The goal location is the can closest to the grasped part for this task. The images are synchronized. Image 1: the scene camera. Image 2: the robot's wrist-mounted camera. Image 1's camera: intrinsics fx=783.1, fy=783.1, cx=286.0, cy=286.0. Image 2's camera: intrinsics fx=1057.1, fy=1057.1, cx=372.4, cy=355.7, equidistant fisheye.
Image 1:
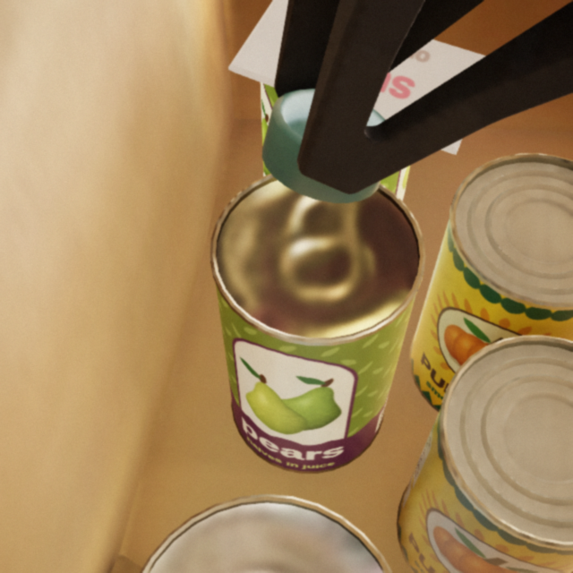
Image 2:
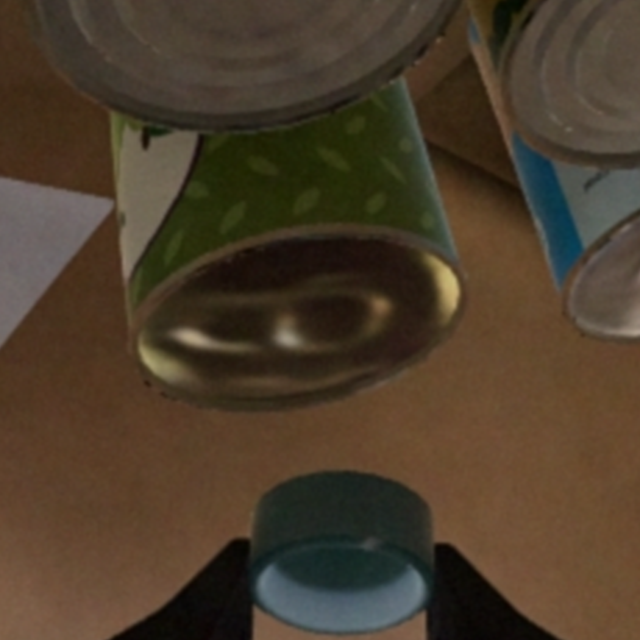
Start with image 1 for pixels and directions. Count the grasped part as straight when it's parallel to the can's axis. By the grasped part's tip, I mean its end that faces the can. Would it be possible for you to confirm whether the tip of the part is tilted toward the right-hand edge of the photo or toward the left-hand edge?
It is tilted toward the left-hand edge.
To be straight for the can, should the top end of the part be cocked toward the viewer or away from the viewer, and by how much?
Toward the viewer, 16°
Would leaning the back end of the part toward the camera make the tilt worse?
No
